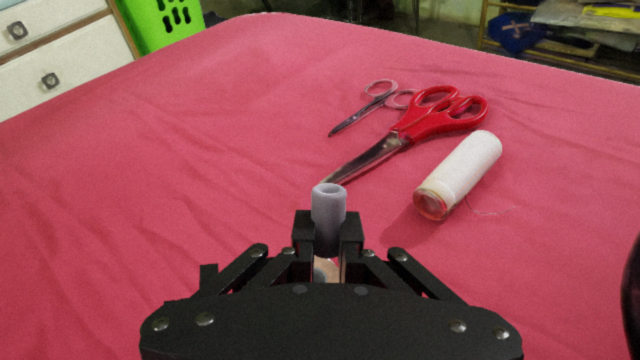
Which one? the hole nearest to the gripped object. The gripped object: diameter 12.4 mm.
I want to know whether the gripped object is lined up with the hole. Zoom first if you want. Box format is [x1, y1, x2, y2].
[260, 150, 420, 310]
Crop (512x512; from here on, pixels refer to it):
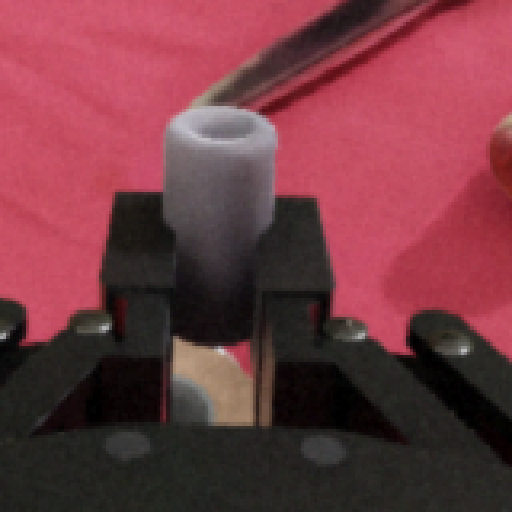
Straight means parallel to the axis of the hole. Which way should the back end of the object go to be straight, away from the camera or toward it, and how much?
Toward the camera, 15.6 degrees.
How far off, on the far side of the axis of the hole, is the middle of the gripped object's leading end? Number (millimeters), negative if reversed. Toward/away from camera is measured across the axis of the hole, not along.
-2
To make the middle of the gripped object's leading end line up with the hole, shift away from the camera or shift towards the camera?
away
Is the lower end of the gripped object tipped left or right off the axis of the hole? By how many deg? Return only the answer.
left, 11.9°
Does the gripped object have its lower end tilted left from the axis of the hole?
yes
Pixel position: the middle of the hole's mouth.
[155, 421]
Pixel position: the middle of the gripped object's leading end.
[213, 321]
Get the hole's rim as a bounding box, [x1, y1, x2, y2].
[103, 378, 208, 466]
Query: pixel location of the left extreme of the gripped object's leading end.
[160, 324]
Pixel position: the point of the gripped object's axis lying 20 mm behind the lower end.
[219, 166]
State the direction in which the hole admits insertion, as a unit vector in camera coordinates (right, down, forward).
[0.14, 0.76, 0.63]
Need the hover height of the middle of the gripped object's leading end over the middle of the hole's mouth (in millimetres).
18 mm
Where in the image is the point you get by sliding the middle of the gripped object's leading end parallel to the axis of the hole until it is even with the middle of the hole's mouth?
[231, 417]
